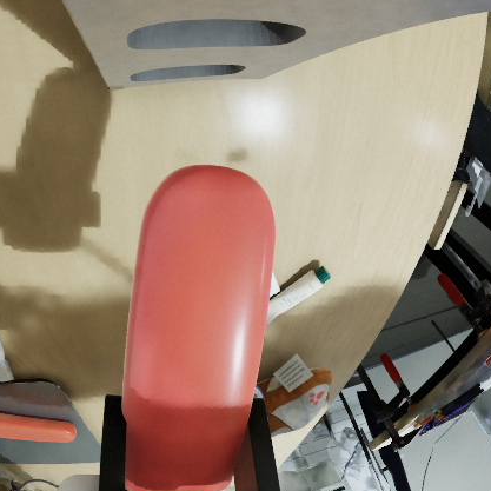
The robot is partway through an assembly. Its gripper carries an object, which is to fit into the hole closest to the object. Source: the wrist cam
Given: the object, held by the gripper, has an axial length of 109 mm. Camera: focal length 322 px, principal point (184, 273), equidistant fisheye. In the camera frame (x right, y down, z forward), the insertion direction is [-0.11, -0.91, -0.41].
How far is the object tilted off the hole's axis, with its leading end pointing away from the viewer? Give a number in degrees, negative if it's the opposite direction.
+9

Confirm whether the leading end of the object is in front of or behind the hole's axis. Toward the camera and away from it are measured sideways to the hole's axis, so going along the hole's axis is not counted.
behind

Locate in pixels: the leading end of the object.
(215, 165)

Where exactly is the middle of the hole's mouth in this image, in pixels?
(217, 34)

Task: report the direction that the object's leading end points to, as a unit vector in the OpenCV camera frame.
[0.10, -0.96, -0.28]

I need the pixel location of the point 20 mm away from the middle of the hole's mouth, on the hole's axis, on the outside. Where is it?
(227, 117)

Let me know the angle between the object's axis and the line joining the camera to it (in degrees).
87

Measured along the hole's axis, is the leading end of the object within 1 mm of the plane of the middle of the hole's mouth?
no

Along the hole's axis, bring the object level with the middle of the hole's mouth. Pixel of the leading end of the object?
(201, 42)

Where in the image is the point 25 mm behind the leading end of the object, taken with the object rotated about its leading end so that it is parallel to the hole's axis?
(223, 258)
